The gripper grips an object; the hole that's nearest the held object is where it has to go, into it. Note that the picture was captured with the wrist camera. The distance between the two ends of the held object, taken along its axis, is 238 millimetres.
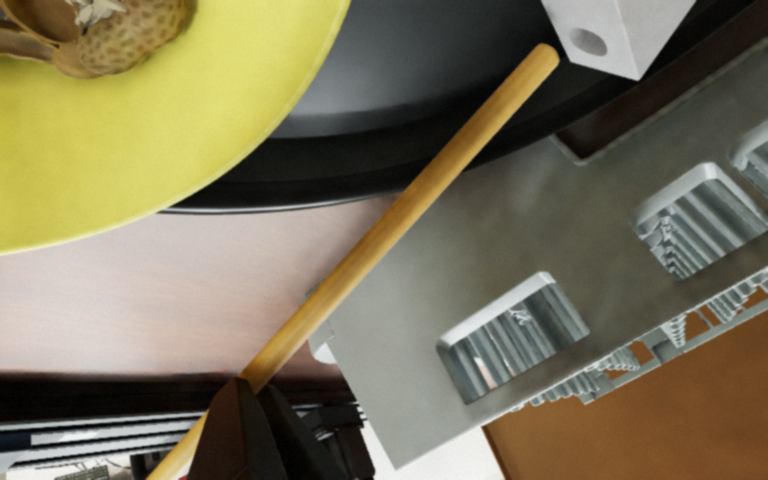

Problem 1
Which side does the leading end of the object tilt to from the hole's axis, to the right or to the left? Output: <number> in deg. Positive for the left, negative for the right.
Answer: -9

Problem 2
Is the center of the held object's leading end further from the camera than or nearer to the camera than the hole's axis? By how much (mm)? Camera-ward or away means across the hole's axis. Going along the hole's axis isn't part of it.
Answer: further, 0.7 mm
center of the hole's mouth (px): (587, 42)
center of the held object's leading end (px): (550, 51)
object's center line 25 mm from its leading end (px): (482, 126)
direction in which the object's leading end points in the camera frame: [0.67, -0.73, -0.12]
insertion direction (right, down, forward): [0.55, -0.83, -0.13]
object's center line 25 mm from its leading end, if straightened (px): (493, 135)
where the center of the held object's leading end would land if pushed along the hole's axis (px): (565, 30)
